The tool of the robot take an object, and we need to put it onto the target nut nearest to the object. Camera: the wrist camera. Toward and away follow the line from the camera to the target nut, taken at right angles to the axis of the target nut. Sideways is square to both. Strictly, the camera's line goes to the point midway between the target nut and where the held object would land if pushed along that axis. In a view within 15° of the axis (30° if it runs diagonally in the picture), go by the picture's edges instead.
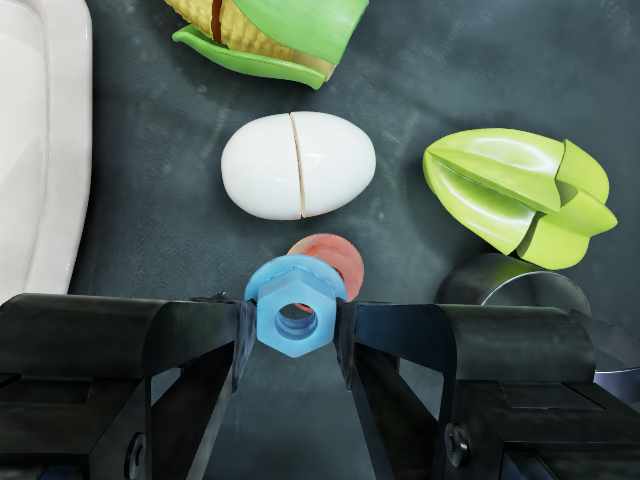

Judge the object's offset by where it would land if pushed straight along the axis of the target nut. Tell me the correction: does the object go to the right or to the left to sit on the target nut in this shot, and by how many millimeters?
To the right, 13 millimeters

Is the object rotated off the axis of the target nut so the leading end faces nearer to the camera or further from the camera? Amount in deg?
7 degrees nearer

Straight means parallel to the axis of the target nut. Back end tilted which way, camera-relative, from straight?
Away from the camera.

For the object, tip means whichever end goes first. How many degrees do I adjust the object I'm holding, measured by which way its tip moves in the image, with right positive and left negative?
-7°

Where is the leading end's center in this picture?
[296, 300]

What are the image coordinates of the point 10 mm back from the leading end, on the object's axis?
[296, 316]

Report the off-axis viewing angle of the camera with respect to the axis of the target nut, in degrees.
20

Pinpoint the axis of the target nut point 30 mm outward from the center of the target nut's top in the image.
[343, 312]

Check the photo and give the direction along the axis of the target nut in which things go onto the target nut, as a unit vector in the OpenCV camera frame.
[-0.14, -0.19, 0.97]

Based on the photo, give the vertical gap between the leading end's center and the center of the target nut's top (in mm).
17

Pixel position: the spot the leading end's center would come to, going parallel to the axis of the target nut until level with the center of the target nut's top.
[292, 285]

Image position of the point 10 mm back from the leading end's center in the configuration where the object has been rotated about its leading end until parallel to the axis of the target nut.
[298, 311]
